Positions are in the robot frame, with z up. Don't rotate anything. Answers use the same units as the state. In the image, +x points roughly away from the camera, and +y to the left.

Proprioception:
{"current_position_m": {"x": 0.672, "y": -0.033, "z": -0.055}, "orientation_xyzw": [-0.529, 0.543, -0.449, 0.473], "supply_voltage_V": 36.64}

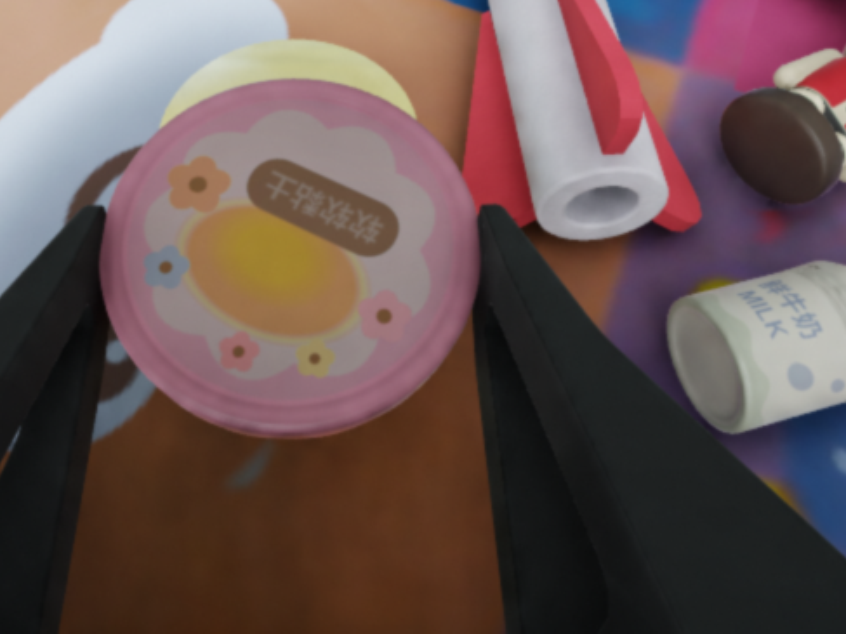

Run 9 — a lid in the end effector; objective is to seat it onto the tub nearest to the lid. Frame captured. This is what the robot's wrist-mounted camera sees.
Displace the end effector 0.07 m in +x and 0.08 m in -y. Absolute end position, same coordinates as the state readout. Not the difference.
{"x": 0.742, "y": -0.113, "z": -0.055}
